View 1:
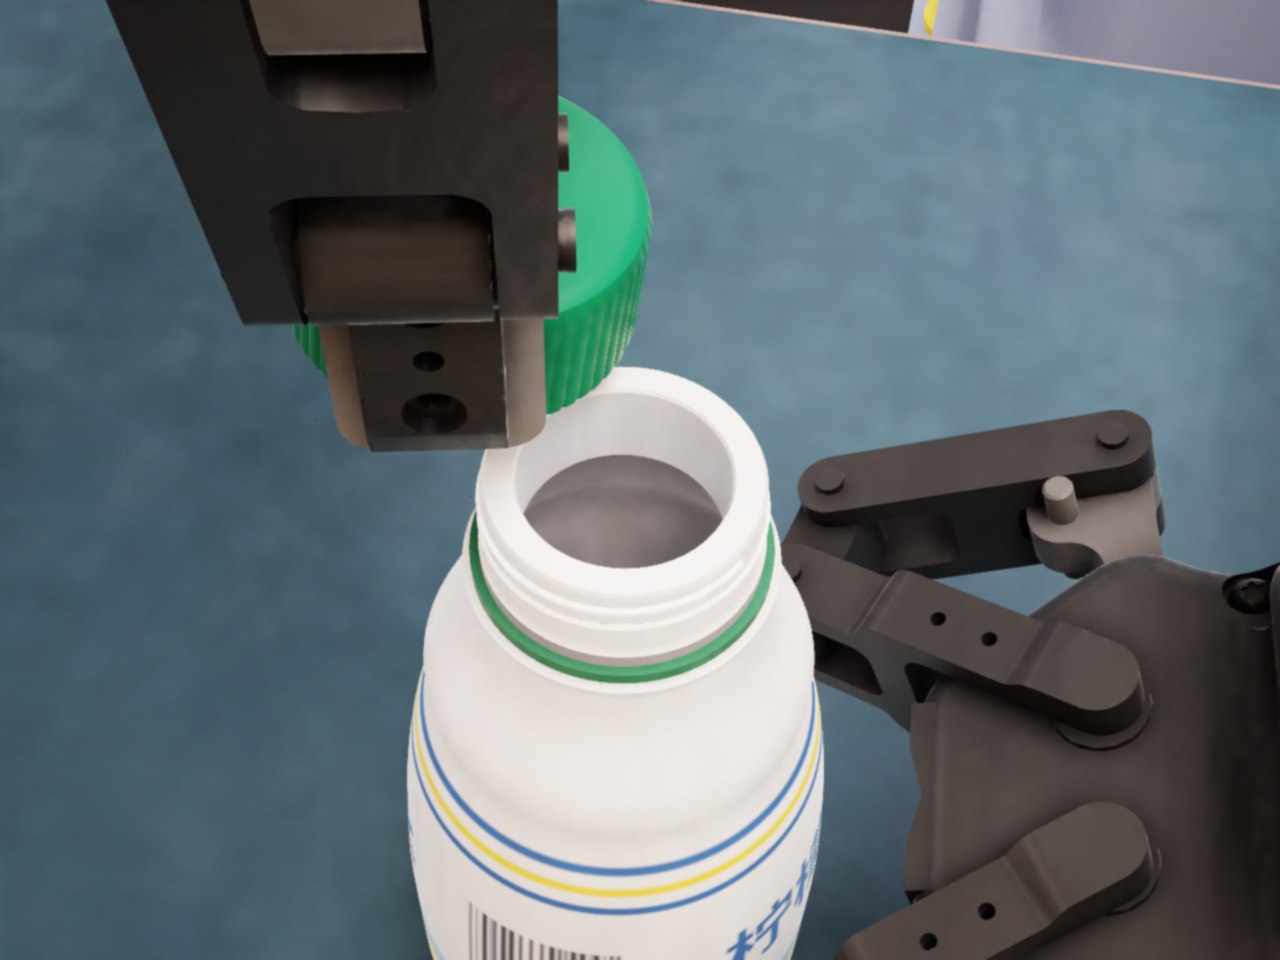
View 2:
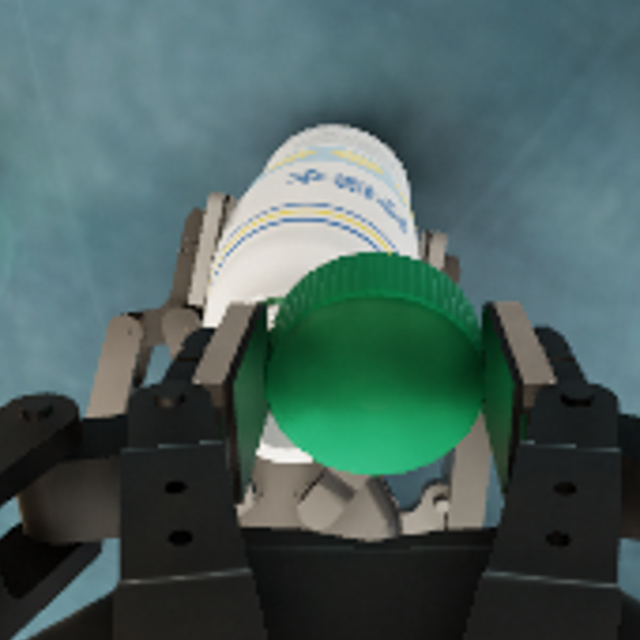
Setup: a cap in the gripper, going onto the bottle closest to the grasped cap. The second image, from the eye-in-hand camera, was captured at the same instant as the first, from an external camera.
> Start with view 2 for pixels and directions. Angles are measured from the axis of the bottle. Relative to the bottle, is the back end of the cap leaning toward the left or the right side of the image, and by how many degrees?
Toward the right side, 2 degrees
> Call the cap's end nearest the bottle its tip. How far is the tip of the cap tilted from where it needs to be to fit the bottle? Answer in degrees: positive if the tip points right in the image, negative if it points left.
-2°
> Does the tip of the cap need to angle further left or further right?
Further right
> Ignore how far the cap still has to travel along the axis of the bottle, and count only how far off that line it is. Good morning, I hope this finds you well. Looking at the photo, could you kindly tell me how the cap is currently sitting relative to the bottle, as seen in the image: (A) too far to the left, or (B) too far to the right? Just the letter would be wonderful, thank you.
B
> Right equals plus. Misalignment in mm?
16.8 mm
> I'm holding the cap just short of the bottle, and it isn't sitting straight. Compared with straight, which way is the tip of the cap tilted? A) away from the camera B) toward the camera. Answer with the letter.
B
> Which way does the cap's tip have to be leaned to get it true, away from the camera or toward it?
Away
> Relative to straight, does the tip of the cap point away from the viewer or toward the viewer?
toward
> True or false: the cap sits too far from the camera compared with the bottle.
False
